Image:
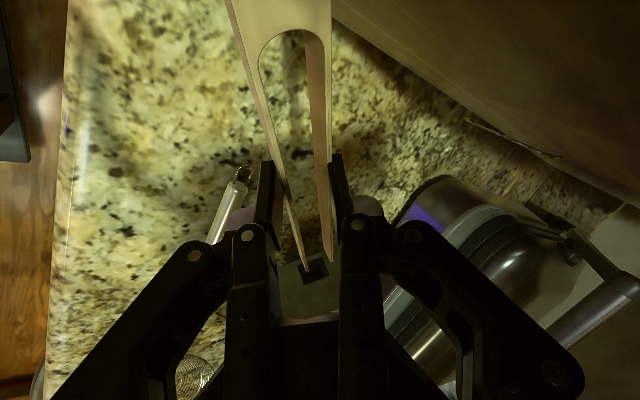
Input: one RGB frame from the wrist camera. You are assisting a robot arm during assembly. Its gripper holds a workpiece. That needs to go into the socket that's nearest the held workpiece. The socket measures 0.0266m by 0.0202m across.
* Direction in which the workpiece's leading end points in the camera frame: [0.04, 0.52, 0.85]
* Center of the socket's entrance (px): [313, 270]
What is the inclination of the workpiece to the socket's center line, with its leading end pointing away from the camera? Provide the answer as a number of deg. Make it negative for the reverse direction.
-1
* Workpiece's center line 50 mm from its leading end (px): [312, 235]
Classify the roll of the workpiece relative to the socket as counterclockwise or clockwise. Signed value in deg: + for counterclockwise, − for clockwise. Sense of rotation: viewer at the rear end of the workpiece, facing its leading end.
+1
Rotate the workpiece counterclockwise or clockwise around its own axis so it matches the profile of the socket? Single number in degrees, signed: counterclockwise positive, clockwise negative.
-1
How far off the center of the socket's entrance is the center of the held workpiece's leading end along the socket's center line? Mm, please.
Can't tell exactly from this far: about 29 to 58 mm. A closer look would settle it.
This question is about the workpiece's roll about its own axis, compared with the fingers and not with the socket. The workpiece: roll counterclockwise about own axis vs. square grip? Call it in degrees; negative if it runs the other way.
+18
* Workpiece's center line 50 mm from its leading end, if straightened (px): [318, 236]
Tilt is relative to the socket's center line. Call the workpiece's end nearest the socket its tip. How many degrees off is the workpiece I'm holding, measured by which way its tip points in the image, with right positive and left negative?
5°
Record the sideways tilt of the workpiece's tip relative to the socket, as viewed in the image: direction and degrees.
Right, 5°
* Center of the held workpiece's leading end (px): [316, 259]
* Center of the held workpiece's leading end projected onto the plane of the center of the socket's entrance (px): [315, 271]
